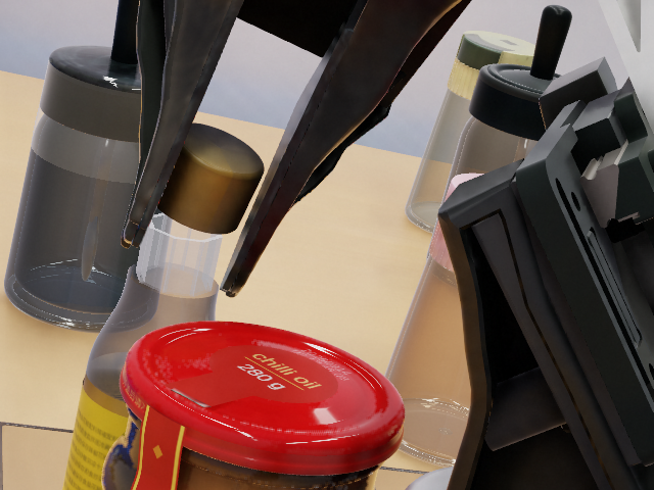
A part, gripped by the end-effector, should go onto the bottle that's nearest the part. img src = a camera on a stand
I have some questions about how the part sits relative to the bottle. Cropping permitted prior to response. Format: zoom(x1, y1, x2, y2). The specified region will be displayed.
zoom(100, 110, 270, 280)
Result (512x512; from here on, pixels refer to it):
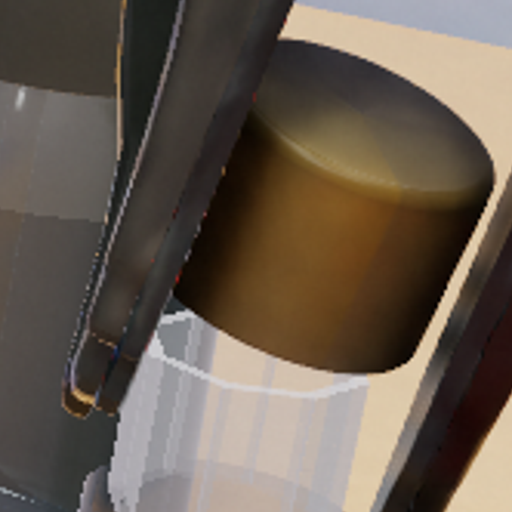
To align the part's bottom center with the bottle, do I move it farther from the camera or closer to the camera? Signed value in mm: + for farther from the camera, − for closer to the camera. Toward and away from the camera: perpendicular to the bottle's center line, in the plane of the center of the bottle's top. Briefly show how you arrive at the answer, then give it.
Bottom at (277, 291), bottle at (253, 353)
Gap along the axis ≈ 3.8 mm
Pushed straight on, it lands at (269, 330)
Its miss has a component of 25.2 px farther from the camera
Scale that way ≈ 3.64 px/mm
Offset = 25.2 / 3.64 = 6.9 mm
=> -6.9
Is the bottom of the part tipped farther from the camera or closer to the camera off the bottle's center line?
farther
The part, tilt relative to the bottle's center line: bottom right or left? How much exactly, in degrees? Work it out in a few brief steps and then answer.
Bottom at (277, 291)
10 mm back along its center line: (321, 198)
If it were straight, that would be at (299, 186)
The difference has a component of 23.8 px right
At about 11.29 px/mm, that's 23.8 / 11.29 = 2.1 mm
Its rear end leans asin(2.1 / 10) = 12° that way, so its bottom points left
=> 12° left
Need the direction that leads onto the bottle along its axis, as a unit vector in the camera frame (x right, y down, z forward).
[-0.21, 0.92, 0.32]
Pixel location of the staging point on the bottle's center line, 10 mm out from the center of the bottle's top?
(275, 248)
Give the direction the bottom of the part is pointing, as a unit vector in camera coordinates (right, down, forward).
[-0.41, 0.82, 0.40]
